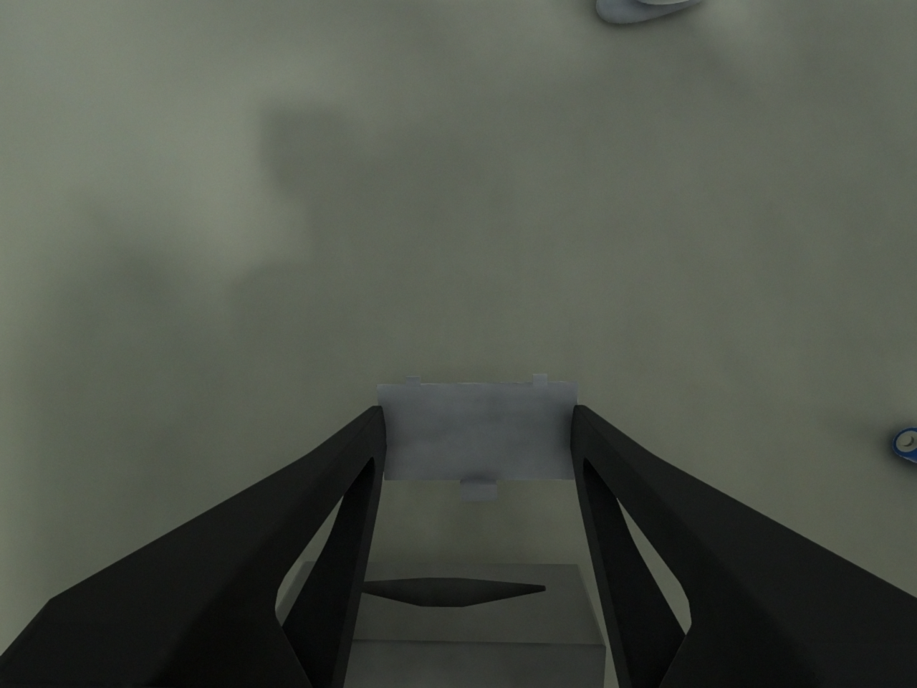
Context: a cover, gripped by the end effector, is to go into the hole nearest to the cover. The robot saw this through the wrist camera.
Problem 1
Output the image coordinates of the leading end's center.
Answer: (478, 496)
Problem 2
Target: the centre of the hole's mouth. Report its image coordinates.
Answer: (442, 591)
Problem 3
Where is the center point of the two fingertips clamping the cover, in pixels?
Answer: (477, 421)
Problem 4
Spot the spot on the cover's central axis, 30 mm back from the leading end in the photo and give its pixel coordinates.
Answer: (476, 404)
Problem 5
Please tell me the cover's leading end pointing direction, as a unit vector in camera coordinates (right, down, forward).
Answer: [0.03, 0.97, 0.22]
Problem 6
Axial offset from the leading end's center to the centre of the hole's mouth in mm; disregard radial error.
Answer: 29.2 mm
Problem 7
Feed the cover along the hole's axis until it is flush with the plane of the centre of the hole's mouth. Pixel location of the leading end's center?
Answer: (480, 578)
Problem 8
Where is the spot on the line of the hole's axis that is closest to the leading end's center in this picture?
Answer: (439, 507)
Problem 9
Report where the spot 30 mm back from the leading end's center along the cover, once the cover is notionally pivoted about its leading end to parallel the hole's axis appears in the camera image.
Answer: (477, 404)
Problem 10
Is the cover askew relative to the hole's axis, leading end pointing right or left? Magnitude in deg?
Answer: 0°
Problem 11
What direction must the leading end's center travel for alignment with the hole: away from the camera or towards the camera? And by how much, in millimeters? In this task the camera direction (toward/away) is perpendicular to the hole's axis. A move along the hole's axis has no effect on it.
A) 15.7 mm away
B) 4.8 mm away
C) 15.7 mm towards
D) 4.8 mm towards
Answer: D
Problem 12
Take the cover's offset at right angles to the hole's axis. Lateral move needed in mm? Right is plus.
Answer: -11.9 mm
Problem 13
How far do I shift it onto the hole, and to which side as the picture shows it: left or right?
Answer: 11.9 mm to the left
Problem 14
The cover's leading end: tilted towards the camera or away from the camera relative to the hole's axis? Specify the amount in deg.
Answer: away, 1°
